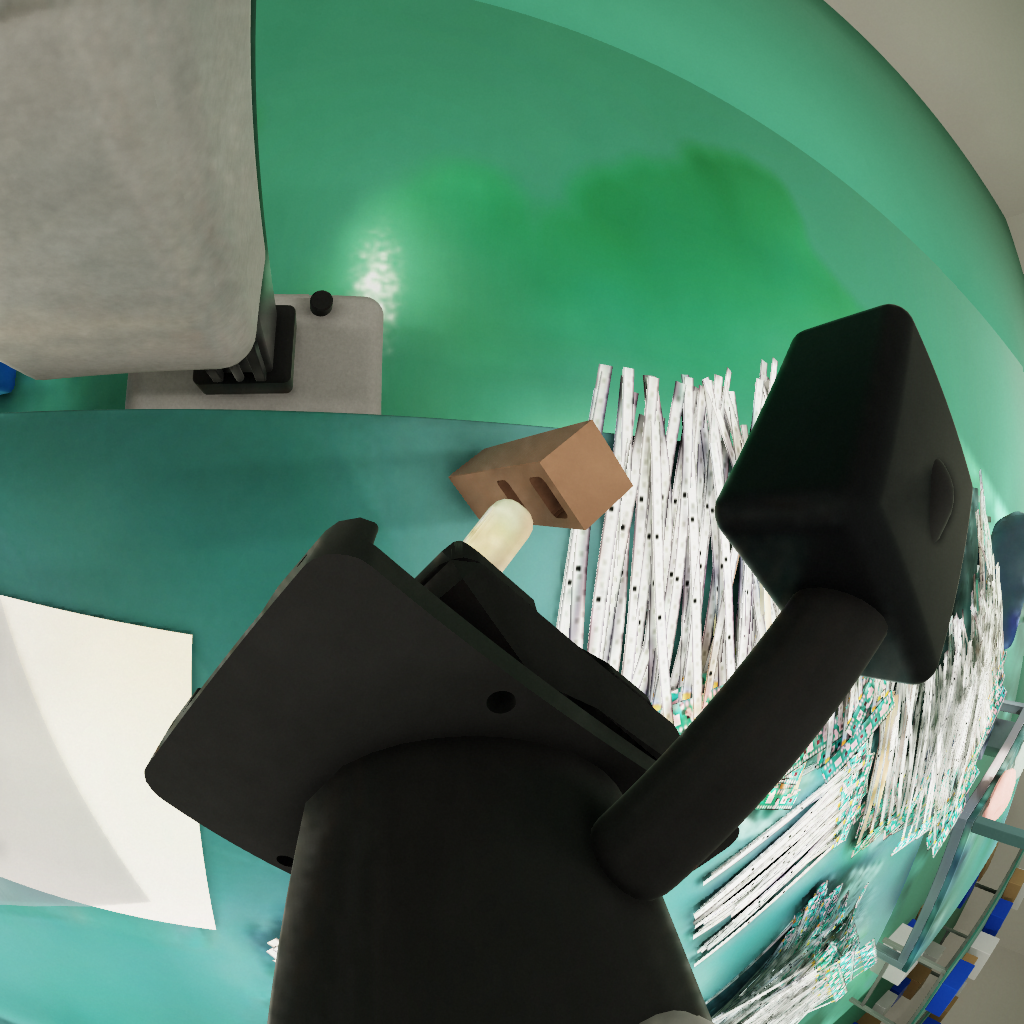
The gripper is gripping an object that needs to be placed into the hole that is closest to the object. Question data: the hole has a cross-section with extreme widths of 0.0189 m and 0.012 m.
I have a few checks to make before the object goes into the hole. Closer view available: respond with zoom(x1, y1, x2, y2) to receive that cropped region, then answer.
zoom(440, 420, 580, 560)
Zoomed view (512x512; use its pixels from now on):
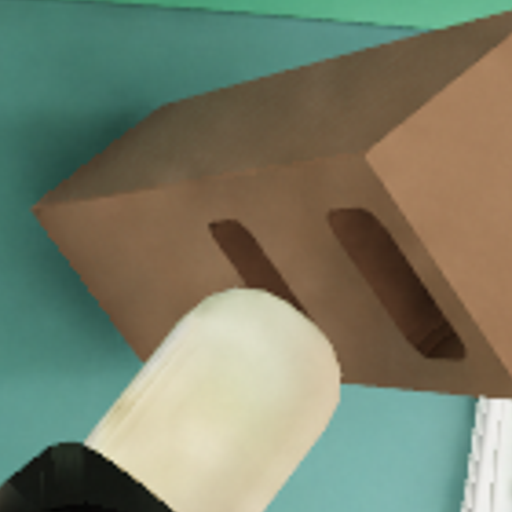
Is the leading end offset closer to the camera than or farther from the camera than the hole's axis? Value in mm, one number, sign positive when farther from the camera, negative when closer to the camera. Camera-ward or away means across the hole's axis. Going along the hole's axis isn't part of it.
-3.7
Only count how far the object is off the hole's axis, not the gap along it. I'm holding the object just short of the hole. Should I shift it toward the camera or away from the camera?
I should shift it away from the camera.
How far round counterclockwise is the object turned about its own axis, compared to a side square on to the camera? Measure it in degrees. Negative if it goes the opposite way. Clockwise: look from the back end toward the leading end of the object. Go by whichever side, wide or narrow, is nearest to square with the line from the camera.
-6
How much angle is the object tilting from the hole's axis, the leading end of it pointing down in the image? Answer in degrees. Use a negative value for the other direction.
-11
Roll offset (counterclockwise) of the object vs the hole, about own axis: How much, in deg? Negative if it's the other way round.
+13
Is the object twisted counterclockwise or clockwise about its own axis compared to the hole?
Counterclockwise
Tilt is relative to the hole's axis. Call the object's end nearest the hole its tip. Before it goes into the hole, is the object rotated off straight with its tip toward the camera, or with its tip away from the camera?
It's rotated with its tip toward the camera.
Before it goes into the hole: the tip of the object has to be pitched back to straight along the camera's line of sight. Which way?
Away from the lens
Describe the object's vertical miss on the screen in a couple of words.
Too far up
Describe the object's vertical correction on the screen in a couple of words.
Move it down
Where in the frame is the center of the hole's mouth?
[395, 285]
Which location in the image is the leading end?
[296, 318]
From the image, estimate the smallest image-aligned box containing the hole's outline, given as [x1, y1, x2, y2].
[318, 205, 476, 362]
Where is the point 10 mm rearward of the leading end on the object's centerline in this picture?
[232, 399]
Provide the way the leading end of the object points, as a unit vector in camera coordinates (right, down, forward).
[0.60, -0.76, 0.24]
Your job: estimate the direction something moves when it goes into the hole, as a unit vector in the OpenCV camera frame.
[0.73, -0.61, 0.30]
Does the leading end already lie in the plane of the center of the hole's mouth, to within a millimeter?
No
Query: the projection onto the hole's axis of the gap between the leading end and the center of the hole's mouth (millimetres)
11.4
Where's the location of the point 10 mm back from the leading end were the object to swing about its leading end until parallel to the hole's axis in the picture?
[218, 383]
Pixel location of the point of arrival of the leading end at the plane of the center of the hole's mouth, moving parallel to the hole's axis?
[381, 246]
